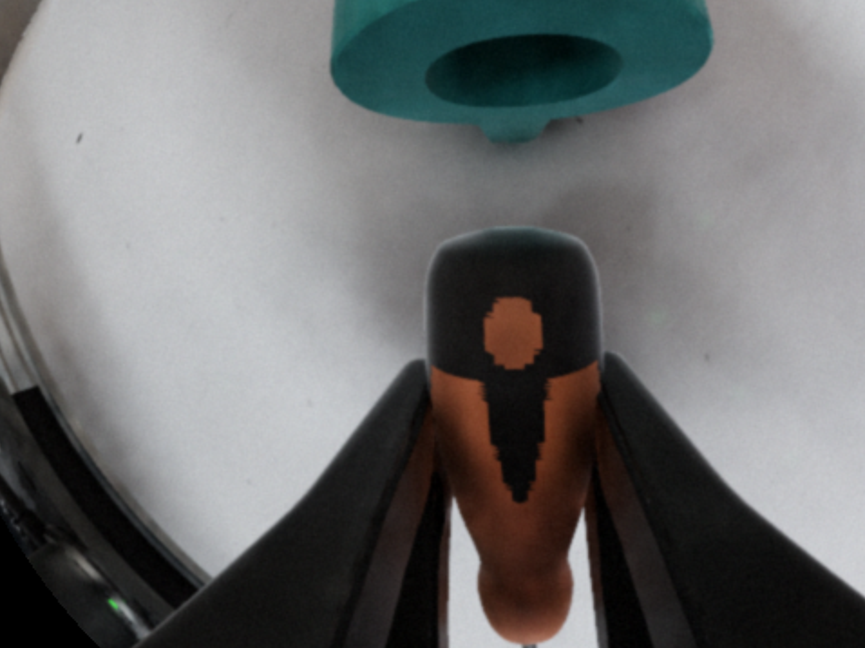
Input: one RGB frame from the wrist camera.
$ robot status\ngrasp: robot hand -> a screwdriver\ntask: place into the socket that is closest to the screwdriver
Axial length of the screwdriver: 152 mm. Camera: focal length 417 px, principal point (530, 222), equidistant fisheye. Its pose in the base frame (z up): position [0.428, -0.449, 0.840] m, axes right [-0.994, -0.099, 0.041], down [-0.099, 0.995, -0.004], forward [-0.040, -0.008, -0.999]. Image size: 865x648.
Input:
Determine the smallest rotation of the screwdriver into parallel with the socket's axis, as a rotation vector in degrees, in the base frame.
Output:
[4, 1, 3]

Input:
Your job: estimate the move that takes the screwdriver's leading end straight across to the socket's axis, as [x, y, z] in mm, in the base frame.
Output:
[-3.1, -0.6, 2.7]

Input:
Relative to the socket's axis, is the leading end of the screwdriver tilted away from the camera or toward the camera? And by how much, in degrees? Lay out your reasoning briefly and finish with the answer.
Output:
If it were straight, the screwdriver would be seen about 90° from end-on
It's seen about 95° from end-on
Its tail end leans 95 - 90 = 5° away from the camera, so its leading end points toward the camera
=> toward, 5°

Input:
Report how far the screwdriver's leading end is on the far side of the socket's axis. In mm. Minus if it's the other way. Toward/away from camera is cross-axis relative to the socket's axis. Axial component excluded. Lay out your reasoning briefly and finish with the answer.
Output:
Leading end at (510, 228), socket at (524, 78)
Gap along the axis ≈ 18.5 mm
Pushed straight in, it lands at (499, 87)
Its miss has a component of 6.6 px away from the camera
Scale that way ≈ 2.55 px/mm
Offset = 6.6 / 2.55 = 2.6 mm
=> 2.6

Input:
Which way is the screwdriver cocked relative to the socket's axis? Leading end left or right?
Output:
right

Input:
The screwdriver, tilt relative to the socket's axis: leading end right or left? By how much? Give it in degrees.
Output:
right, 3°

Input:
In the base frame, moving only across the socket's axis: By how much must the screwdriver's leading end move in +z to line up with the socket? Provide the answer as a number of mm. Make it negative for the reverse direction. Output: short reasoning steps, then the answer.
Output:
Move right ≈ 3.2 mm, along [-0.98, -0.18, 0.02]
Move away from the camera ≈ -2.6 mm, along [-0.02, 0.00, -1.00]
z: 3.2 × 0.02 + -2.6 × -1.0 = 2.7 mm
=> 2.7

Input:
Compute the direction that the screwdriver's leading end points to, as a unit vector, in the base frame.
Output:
[0.12, -0.99, 0.08]

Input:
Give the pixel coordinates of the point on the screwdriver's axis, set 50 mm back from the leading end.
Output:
(522, 528)

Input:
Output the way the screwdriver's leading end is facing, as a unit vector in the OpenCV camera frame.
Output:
[-0.02, -1.00, -0.07]

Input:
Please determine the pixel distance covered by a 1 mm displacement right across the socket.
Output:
8.0

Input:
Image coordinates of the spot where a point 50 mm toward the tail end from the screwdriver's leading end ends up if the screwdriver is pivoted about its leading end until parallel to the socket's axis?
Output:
(540, 542)
